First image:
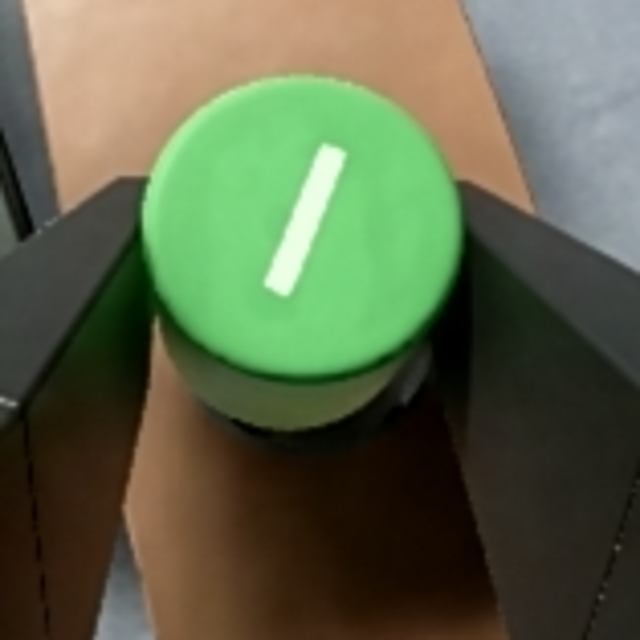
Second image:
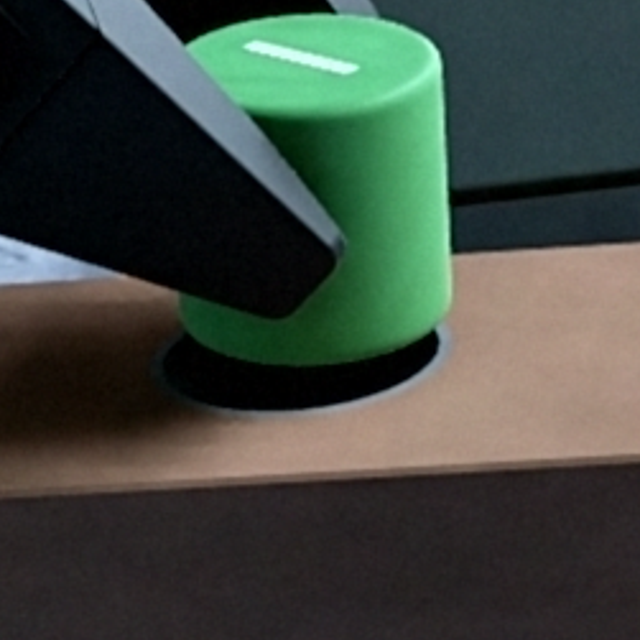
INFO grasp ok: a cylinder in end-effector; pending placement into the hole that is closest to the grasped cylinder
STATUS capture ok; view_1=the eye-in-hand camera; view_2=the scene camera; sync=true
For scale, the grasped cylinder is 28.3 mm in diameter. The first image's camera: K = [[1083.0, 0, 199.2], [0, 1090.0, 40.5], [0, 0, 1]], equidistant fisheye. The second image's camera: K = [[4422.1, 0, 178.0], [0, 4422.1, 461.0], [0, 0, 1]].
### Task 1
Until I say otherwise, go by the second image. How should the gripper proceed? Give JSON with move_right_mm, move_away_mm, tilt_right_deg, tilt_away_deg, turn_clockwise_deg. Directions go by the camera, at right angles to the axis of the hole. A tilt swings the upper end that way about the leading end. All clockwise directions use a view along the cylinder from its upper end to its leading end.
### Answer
{"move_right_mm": -2.0, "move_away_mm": -2.3, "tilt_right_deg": -2, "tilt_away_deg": 1, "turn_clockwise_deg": 0}
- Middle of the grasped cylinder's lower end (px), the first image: (285, 304)
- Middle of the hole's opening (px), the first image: (309, 319)
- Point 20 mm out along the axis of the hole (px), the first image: (325, 277)
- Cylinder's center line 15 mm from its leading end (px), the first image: (295, 264)
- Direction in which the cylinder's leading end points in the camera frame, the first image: [0.01, 0.48, 0.88]
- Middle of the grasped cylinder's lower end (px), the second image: (315, 313)
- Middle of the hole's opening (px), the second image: (300, 353)
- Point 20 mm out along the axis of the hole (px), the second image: (281, 174)
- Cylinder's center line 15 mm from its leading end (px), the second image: (307, 180)
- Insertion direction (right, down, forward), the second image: [0.11, 0.90, 0.41]
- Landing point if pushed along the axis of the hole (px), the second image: (318, 342)
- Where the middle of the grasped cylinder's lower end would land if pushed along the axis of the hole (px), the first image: (283, 310)
